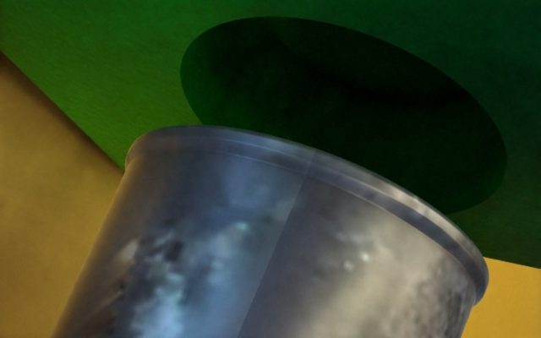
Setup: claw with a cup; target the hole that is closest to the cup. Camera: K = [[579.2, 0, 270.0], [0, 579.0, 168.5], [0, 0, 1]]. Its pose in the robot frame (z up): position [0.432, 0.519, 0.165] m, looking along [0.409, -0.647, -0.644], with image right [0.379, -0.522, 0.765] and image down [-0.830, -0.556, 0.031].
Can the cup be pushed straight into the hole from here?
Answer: No. Move the cup 0.9 mm left and 5.8 mm farther from the camera. Then push it straight in.
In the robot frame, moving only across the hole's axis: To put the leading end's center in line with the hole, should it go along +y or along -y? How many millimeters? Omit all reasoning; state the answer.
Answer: -y, 3.9 mm
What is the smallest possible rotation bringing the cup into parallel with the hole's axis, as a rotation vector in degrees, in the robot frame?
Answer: [0, -1, -1]
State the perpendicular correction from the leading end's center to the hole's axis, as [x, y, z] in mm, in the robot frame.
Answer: [0.0, -3.9, -4.4]
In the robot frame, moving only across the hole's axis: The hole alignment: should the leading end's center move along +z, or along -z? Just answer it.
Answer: -z
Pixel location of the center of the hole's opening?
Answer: (330, 134)
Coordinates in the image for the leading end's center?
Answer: (297, 227)
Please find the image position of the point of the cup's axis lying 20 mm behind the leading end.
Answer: (256, 331)
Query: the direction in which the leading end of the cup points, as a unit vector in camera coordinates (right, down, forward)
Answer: [0.36, -0.84, 0.41]
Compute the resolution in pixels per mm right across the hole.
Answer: 4.8
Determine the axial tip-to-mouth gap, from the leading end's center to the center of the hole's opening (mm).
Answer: 23.8 mm
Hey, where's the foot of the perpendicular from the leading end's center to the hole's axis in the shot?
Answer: (288, 234)
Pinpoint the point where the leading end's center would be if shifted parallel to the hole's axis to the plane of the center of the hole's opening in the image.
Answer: (340, 123)
